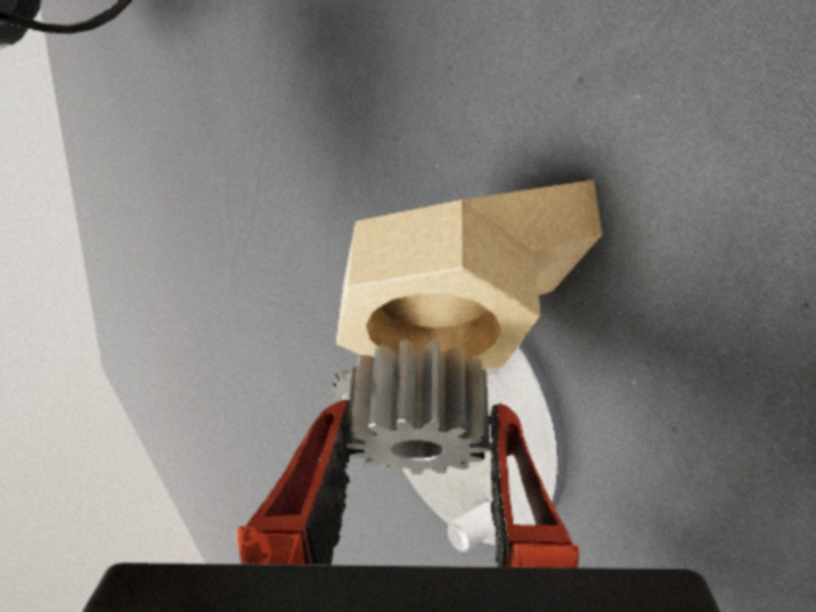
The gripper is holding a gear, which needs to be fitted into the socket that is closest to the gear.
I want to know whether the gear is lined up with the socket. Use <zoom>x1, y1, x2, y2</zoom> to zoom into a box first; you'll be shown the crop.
<zoom>300, 260, 550, 510</zoom>
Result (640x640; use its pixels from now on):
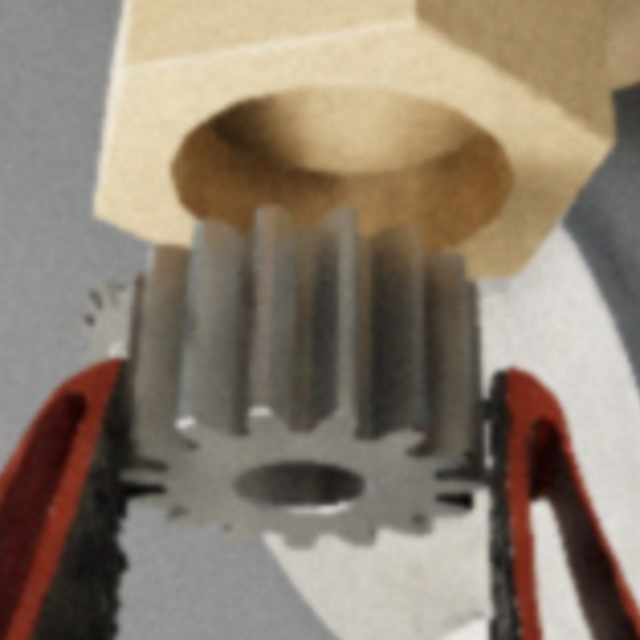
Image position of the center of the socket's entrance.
(341, 183)
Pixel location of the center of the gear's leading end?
(306, 292)
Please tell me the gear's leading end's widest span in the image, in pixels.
342
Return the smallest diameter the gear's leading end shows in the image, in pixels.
163
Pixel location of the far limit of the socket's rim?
(337, 266)
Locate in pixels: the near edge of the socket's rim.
(345, 84)
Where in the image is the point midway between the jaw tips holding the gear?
(311, 369)
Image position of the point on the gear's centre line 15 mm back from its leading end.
(303, 404)
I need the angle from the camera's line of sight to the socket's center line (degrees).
58
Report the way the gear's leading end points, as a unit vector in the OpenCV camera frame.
[0.04, -0.82, 0.57]
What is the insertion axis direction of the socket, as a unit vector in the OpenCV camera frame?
[0.04, -0.83, 0.56]
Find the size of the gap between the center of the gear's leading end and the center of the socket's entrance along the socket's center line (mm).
13.3
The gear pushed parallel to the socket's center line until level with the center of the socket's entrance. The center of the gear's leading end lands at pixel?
(309, 200)
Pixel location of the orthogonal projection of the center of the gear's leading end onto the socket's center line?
(339, 276)
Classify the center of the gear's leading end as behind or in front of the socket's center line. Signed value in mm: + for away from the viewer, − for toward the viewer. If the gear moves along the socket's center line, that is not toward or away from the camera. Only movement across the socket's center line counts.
+4.4
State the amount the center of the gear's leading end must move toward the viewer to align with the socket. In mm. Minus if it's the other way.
+4.4
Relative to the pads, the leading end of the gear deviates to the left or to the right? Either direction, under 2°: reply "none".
none
